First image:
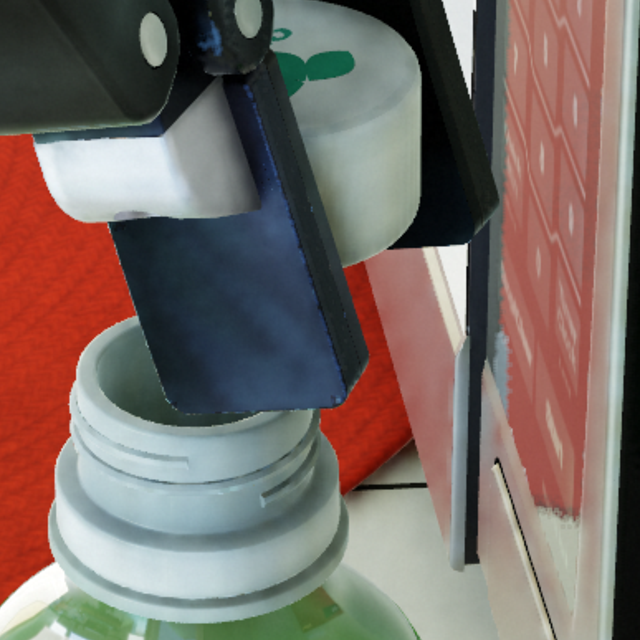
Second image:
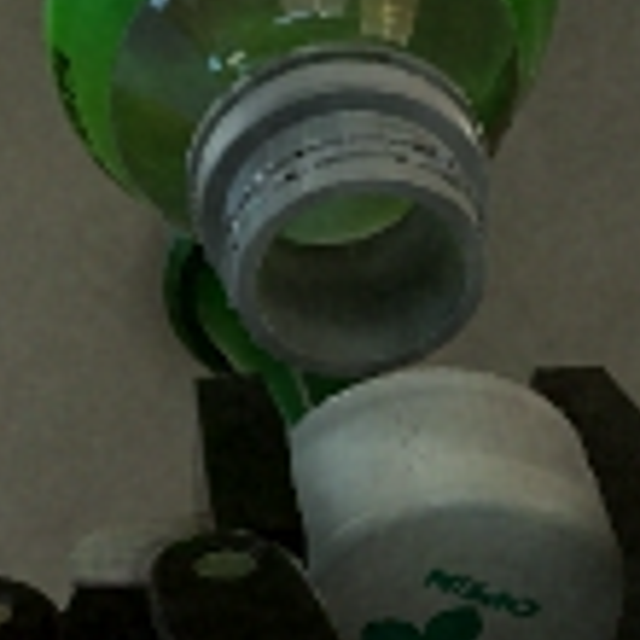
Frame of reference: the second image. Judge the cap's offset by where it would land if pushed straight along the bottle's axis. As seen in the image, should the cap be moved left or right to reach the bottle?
Left
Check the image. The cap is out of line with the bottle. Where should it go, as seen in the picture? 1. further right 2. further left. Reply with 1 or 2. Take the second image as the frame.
2
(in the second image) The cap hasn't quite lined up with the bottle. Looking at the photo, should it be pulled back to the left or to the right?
It should be pulled back to the left.
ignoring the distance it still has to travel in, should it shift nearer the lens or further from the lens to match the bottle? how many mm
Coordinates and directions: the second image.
nearer the lens, 9 mm
